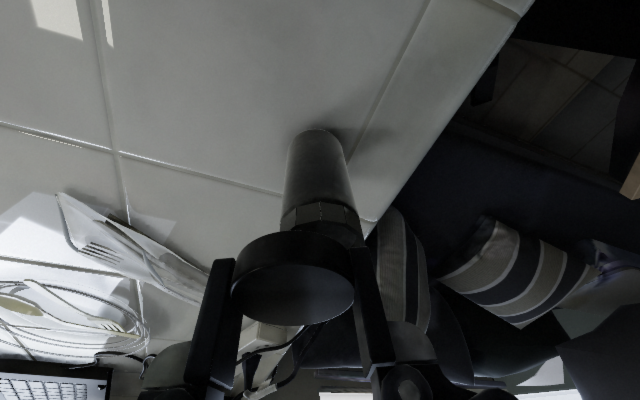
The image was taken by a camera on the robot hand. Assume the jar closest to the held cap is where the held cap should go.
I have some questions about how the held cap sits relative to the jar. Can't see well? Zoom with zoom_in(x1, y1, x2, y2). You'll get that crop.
zoom_in(160, 110, 450, 400)
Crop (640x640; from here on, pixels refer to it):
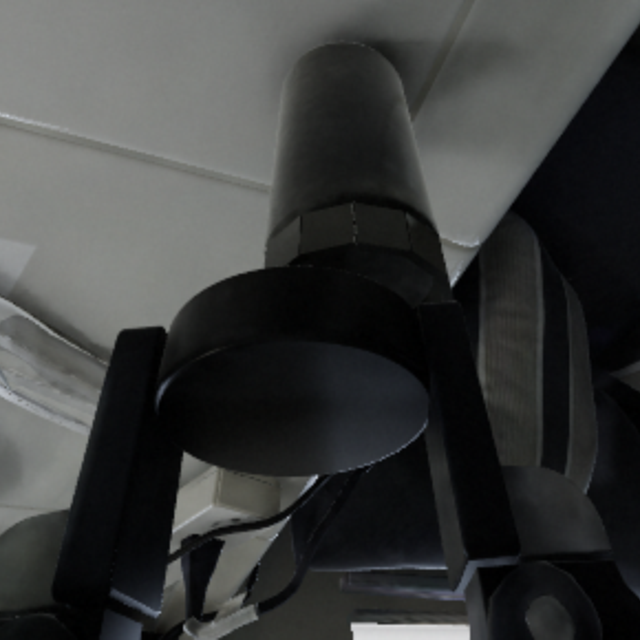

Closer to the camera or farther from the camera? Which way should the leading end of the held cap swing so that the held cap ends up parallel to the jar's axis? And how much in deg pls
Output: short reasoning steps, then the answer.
If it were straight, the held cap would be seen about 55° from end-on
It's seen about 56° from end-on
Its rear end leans 56 - 55 = 1° farther from the camera, so its leading end points closer to the camera
=> farther, 1 degree

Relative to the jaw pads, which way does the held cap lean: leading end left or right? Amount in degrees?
0 degrees

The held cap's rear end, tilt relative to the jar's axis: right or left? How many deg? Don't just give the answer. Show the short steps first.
Leading end at (298, 350)
10 mm back along its center line: (297, 402)
If it were straight, that would be at (296, 401)
The difference has a component of 0.8 px right
At about 6.08 px/mm, that's 0.8 / 6.08 = 0.1 mm
Its rear end leans asin(0.1 / 10) = 1° that way, so its leading end points left
=> right, 1 degree

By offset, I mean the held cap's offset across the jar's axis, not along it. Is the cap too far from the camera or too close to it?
Too close to the camera, by 2.7 mm.

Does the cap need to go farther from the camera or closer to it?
Farther from the camera, by 2.7 mm.

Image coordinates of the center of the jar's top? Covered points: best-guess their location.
(356, 315)

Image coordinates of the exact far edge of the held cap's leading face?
(303, 413)

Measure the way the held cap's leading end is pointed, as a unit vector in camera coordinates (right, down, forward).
[-0.06, -0.65, 0.76]

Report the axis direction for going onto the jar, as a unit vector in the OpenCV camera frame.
[-0.05, -0.63, 0.77]

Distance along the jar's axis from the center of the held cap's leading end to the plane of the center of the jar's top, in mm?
9.7 mm

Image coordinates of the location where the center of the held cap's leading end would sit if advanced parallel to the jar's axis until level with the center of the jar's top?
(300, 307)

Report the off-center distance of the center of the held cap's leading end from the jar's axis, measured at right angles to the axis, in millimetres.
11.3 mm
